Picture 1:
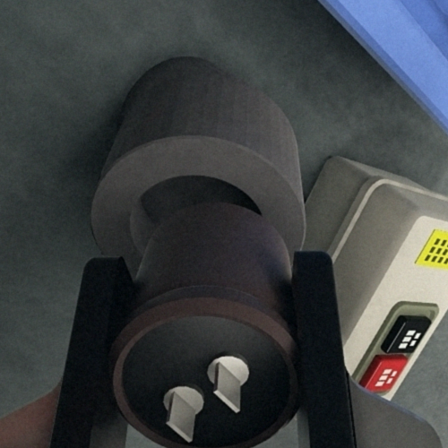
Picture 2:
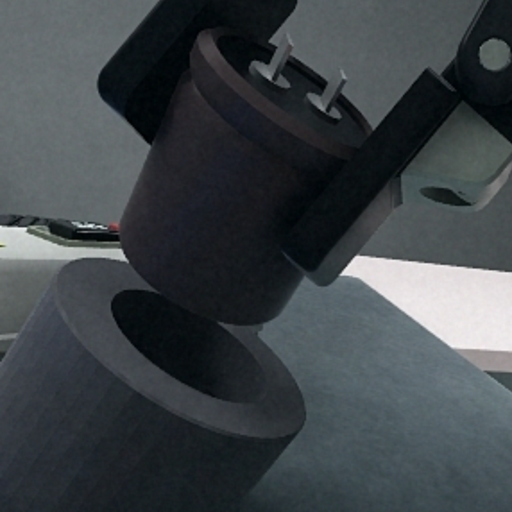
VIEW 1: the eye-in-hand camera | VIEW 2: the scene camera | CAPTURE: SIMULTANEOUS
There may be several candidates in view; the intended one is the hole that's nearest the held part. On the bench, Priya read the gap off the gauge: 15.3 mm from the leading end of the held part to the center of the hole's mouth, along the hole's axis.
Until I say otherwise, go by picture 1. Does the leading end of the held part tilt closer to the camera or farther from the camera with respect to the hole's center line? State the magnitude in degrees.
13° farther
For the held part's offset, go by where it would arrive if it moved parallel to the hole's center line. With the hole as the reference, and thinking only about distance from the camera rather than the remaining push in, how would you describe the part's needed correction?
Further from the camera
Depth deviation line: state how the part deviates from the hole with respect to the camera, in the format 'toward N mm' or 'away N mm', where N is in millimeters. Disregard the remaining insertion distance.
toward 3.4 mm
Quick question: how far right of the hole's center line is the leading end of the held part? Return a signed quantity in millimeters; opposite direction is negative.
5.6
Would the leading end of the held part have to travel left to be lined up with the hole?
Yes
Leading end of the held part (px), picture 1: (217, 265)
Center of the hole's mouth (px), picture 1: (197, 231)
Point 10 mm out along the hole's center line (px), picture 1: (193, 258)
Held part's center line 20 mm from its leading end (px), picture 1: (212, 318)
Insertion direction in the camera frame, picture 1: [0.03, -0.61, 0.79]
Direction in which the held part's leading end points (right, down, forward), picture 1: [0.02, -0.41, 0.91]
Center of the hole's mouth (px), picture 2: (195, 345)
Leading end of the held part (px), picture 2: (205, 268)
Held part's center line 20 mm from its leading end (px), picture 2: (249, 183)
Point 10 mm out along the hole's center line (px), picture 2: (221, 308)
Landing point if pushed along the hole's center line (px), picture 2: (165, 327)
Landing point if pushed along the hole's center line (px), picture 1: (220, 223)
